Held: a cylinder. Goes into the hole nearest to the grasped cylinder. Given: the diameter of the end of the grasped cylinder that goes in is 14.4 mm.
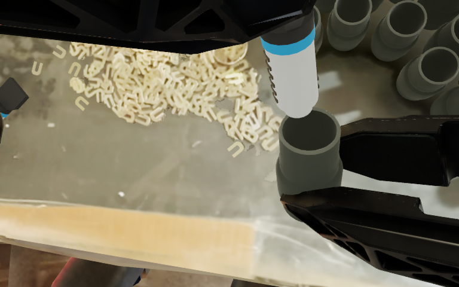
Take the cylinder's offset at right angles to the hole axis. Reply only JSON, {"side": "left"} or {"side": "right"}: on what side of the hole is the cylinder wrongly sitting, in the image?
{"side": "left"}
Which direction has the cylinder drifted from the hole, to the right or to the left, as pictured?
It has drifted to the left.
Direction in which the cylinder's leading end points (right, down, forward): [0.24, 0.59, 0.77]
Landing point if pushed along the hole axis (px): (298, 110)
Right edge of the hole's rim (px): (337, 127)
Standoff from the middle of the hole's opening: 2 mm
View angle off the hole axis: 40°
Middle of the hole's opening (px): (309, 128)
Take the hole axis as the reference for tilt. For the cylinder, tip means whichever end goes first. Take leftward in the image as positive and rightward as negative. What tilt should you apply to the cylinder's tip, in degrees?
4°
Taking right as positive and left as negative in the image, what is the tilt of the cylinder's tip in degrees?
4°
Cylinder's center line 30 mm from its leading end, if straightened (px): (294, 37)
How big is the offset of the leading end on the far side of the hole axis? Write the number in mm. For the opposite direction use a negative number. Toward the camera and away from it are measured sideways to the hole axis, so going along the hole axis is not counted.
8
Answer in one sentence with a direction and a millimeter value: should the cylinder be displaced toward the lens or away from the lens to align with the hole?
It should be displaced 8 mm toward the lens.
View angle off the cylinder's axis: 42°
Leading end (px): (298, 107)
